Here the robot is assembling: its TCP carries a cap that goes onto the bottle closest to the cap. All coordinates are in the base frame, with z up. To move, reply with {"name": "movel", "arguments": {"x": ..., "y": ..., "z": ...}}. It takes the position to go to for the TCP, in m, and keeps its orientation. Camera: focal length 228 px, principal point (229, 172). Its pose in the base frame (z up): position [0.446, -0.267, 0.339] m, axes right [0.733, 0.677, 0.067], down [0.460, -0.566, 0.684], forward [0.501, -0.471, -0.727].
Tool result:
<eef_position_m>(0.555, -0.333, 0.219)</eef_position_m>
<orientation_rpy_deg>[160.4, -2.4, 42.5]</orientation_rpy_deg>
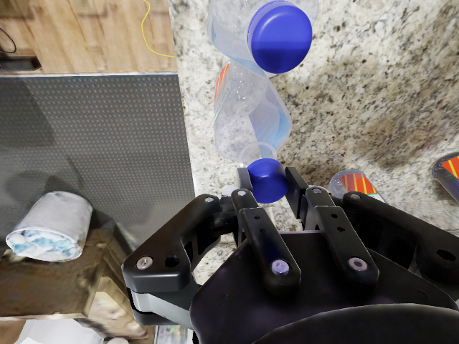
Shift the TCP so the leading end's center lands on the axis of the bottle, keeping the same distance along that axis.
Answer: {"name": "movel", "arguments": {"x": 0.554, "y": -0.335, "z": 0.219}}
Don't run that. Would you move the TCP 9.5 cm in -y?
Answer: {"name": "movel", "arguments": {"x": 0.555, "y": -0.428, "z": 0.219}}
